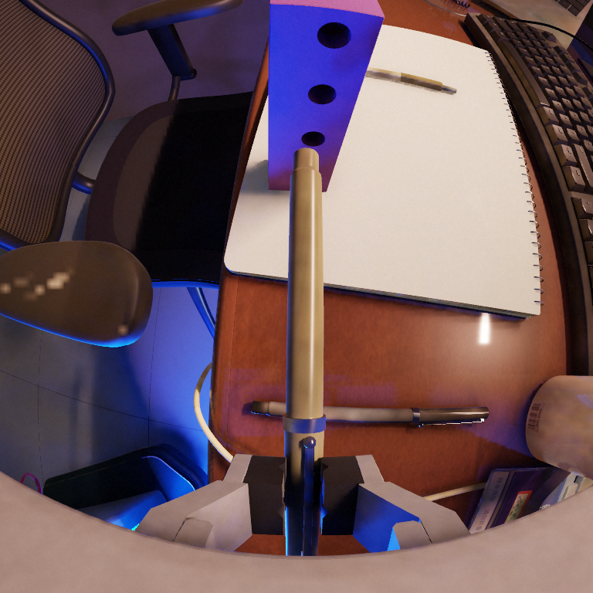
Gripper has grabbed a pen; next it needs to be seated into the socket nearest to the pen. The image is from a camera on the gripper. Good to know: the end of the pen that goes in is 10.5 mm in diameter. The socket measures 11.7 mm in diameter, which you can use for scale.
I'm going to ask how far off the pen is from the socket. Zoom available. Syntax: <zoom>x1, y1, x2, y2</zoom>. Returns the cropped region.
<zoom>230, 50, 440, 260</zoom>
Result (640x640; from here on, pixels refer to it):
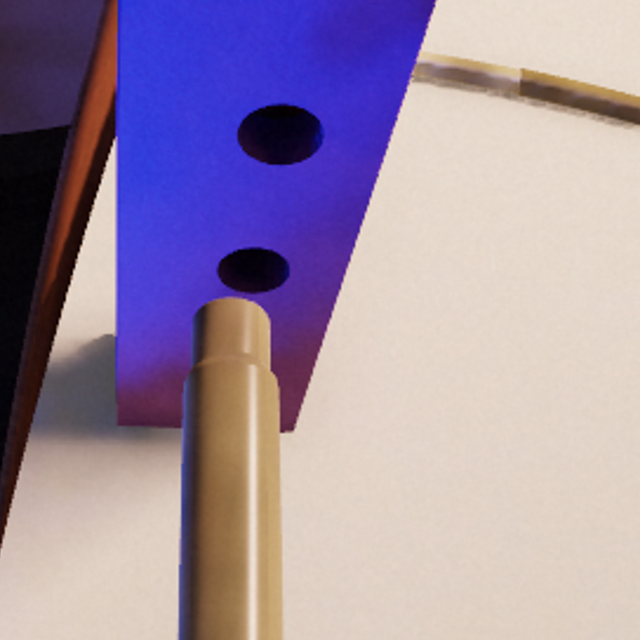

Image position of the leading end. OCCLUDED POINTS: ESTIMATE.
(230, 318)

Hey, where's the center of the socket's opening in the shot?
(280, 135)

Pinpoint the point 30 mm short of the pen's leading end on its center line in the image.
(230, 547)

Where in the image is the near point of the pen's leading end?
(228, 294)

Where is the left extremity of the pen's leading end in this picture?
(192, 319)

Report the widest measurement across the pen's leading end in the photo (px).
77 px

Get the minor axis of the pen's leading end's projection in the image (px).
46 px

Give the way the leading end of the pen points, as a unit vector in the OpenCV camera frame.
[0.01, -0.98, 0.20]

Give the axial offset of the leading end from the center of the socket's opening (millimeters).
33.4 mm

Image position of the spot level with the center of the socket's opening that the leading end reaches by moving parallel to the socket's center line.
(228, 136)

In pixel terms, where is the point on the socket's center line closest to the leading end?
(290, 317)

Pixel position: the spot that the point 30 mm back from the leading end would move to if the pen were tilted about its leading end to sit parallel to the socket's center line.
(231, 548)

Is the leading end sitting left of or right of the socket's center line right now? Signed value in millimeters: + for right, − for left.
-7.0
